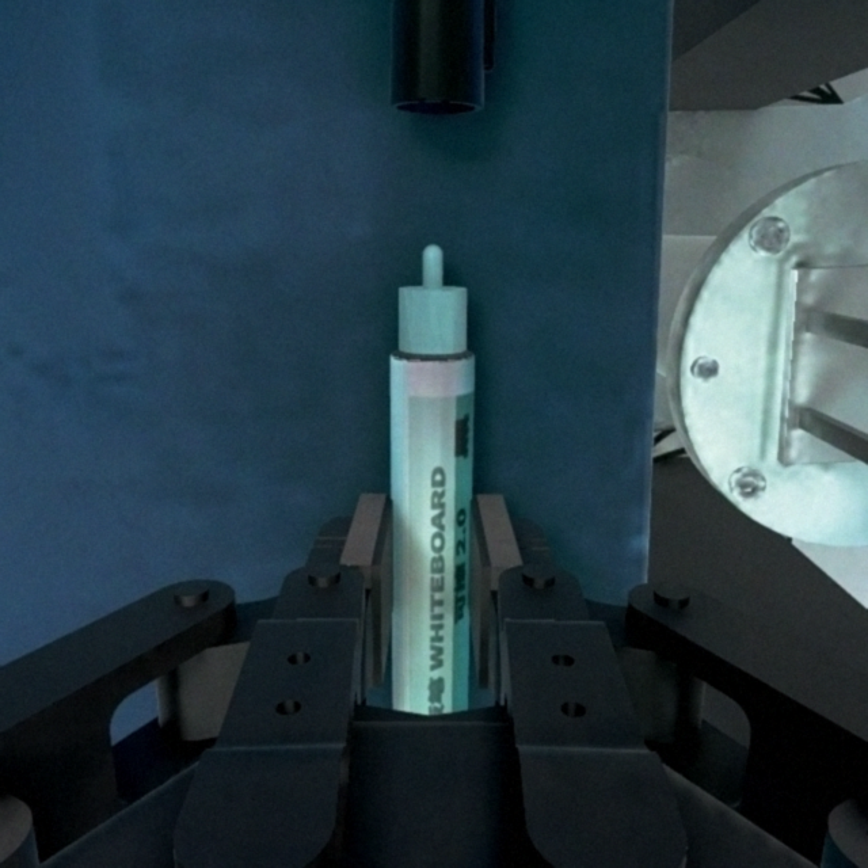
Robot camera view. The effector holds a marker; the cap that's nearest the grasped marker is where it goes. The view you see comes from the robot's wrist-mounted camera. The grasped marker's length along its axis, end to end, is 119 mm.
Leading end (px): (433, 244)
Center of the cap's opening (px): (436, 108)
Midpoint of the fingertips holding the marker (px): (431, 553)
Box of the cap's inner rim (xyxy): [396, 101, 476, 113]
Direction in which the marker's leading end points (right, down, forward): [0.00, -0.97, -0.25]
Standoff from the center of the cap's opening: 23 mm
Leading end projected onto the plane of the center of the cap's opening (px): (434, 109)

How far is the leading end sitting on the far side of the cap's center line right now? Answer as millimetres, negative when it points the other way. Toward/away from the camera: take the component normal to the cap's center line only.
+2

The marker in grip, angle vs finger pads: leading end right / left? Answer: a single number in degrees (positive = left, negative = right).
0

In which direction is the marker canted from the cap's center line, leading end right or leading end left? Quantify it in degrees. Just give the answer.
0 degrees

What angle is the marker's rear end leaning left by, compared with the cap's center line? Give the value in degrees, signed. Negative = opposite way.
0
